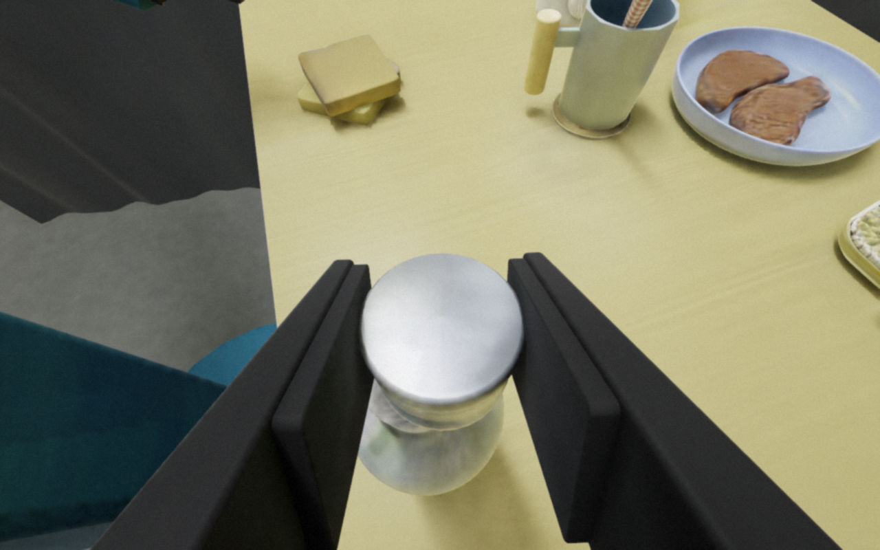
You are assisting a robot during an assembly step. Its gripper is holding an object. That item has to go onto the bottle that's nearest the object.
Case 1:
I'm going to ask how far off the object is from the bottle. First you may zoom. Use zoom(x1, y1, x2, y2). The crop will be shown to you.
zoom(230, 200, 540, 510)
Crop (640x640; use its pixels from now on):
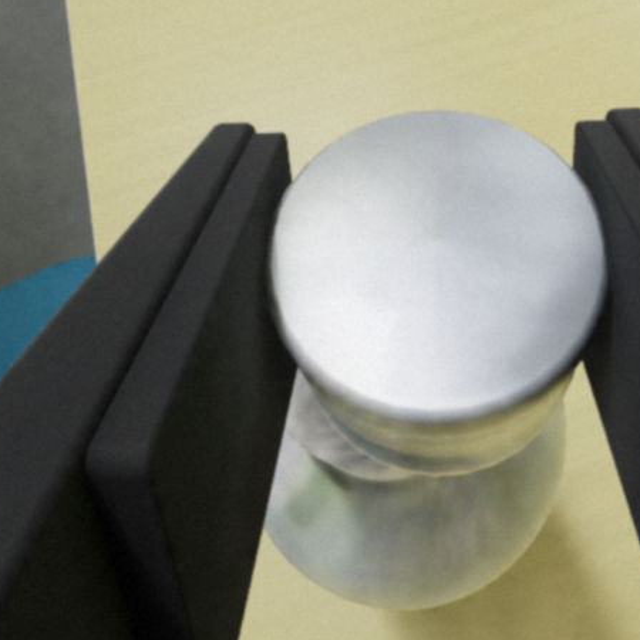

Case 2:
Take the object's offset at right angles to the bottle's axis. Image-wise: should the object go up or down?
Up

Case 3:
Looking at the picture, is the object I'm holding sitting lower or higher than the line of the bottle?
lower

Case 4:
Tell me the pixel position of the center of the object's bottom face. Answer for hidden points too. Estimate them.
(438, 334)

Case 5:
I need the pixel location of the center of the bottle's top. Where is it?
(369, 354)

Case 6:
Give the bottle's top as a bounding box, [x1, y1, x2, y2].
[264, 254, 475, 469]

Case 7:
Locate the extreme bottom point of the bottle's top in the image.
(364, 470)

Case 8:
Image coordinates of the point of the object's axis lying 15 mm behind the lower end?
(437, 277)

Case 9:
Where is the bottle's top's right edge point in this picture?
(475, 354)

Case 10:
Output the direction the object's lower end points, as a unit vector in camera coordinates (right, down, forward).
[0.02, 0.55, 0.83]

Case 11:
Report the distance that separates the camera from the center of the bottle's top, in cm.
9.8 cm

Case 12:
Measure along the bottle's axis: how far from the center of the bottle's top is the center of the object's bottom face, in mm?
Unclear from nearly end-on: about 13 to 24 mm. A look from the side would help.

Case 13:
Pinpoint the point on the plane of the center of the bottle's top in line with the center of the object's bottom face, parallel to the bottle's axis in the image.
(442, 364)

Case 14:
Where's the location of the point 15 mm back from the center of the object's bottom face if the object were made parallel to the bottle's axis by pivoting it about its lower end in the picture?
(433, 293)
